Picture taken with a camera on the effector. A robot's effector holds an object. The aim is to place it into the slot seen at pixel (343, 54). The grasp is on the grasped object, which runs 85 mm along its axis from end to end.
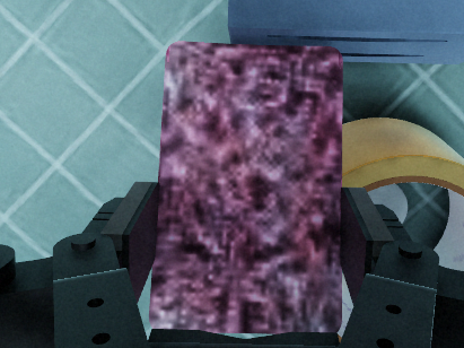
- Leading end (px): (255, 44)
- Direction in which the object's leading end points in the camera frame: [0.03, -0.98, 0.17]
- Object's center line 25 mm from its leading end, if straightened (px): (253, 123)
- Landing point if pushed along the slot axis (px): (255, 38)

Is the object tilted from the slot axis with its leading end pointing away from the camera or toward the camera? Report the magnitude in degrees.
0.3° away

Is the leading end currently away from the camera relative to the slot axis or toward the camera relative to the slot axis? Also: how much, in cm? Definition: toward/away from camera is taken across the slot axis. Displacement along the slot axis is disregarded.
2.28 cm toward
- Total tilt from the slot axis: 0.5°
